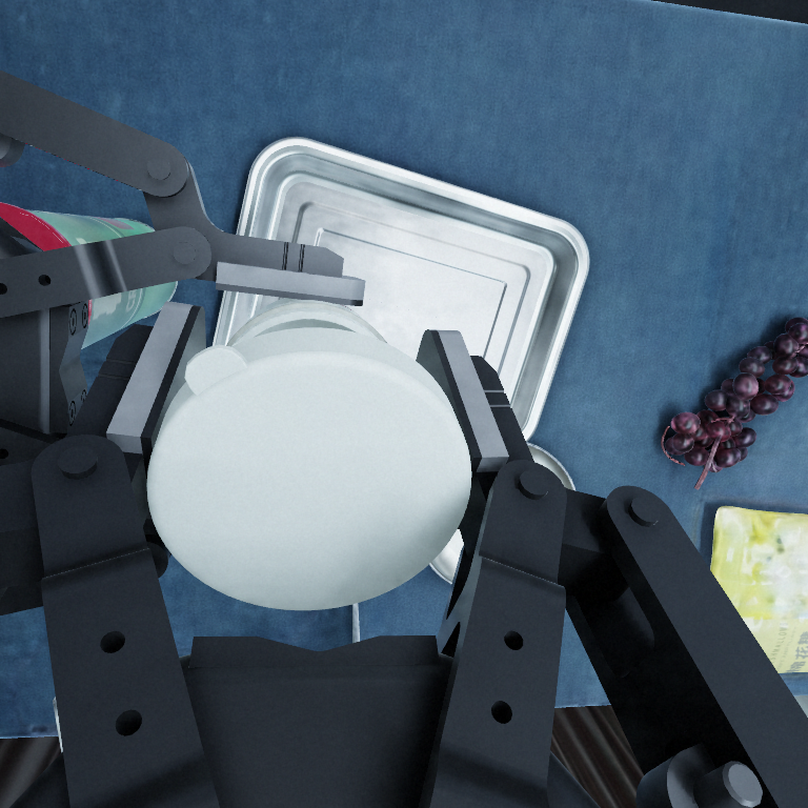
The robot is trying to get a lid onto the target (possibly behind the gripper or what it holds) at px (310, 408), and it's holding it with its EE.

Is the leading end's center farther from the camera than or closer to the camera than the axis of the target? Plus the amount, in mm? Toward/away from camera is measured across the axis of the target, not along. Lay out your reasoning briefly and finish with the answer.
Leading end at [314, 463], target at [310, 408]
Gap along the axis ≈ 36.0 mm
Pushed straight on, it lands at [311, 410]
Its miss has a component of 2.2 px farther from the camera
Scale that way ≈ 4.13 px/mm
Offset = 2.2 / 4.13 = 0.5 mm
So: 0.5 mm farther
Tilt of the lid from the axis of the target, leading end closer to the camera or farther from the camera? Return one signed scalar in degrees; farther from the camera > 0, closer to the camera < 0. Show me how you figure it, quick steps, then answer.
If it were straight, the lid would be seen about 20° from end-on
It's seen about 36° from end-on
Its rear end leans 36 - 20 = 16° farther from the camera, so its leading end points closer to the camera
So: -16
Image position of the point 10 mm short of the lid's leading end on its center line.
[316, 499]
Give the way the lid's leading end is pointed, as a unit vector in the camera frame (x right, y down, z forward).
[-0.15, -0.50, 0.85]
